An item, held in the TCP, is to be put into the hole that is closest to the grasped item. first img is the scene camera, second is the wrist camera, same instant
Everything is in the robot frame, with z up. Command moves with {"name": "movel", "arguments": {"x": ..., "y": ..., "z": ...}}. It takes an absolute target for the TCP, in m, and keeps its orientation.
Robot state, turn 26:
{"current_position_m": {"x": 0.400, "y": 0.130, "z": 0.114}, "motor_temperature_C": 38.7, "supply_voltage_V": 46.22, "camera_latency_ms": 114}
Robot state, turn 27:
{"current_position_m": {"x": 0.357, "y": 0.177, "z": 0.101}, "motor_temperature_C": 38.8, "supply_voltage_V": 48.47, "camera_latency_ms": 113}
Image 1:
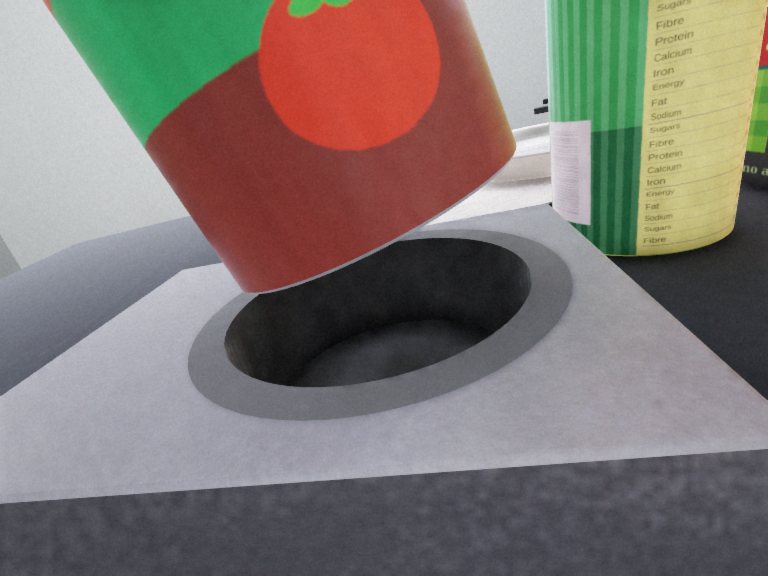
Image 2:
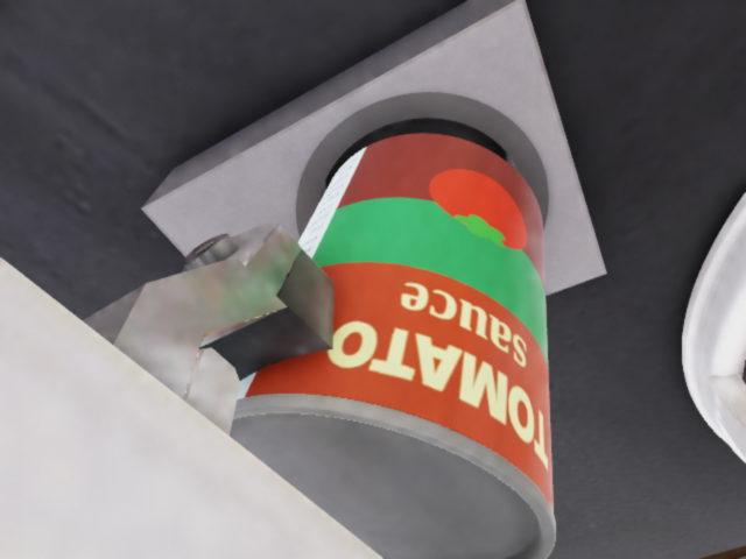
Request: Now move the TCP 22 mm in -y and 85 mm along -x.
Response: {"name": "movel", "arguments": {"x": 0.272, "y": 0.155, "z": 0.101}}
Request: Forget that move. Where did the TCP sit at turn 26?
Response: {"x": 0.400, "y": 0.130, "z": 0.114}
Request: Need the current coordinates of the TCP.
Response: {"x": 0.357, "y": 0.177, "z": 0.101}
